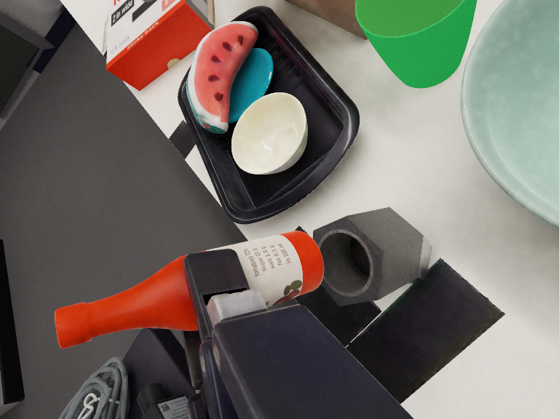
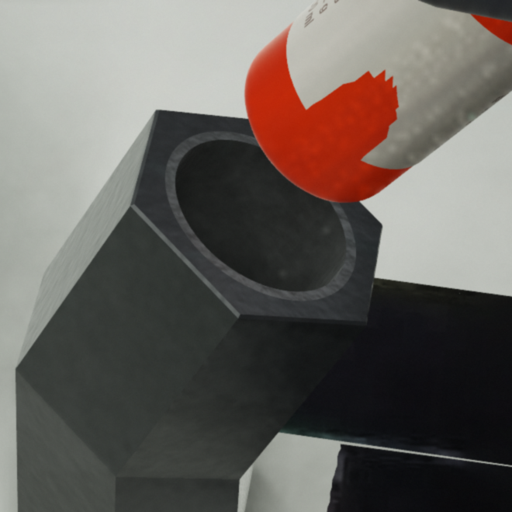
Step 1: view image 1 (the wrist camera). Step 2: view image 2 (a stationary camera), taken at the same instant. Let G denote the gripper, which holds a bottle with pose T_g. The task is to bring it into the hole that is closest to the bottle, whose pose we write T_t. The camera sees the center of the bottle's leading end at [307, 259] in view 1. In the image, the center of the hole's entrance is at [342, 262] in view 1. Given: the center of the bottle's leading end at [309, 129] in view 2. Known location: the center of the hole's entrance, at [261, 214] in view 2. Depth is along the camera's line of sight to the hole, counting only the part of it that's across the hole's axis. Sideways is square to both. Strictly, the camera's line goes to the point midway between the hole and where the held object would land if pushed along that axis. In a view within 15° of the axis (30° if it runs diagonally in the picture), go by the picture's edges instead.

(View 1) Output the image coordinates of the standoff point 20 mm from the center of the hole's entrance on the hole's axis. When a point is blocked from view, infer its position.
[320, 270]

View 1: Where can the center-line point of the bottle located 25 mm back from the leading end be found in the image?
[266, 270]

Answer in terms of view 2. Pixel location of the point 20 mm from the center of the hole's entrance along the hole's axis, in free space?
[315, 143]

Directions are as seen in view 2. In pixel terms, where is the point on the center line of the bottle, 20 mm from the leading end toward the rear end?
[380, 70]

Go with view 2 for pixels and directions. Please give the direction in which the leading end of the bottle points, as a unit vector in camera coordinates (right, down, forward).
[-0.55, 0.46, 0.70]

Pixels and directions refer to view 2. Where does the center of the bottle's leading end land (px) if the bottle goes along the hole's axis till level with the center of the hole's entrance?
[236, 228]

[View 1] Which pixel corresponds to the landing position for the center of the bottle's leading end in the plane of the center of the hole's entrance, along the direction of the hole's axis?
[338, 249]

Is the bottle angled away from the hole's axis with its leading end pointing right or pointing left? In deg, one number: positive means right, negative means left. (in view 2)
-10

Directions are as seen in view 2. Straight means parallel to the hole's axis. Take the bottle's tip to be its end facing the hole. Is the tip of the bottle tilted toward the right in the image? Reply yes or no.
no

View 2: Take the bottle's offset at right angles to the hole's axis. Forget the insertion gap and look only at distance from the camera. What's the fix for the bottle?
Move it away from the camera.

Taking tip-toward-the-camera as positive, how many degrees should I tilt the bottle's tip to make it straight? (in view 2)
4 degrees

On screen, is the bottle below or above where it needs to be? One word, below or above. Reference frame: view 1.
above

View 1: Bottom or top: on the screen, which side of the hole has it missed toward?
top
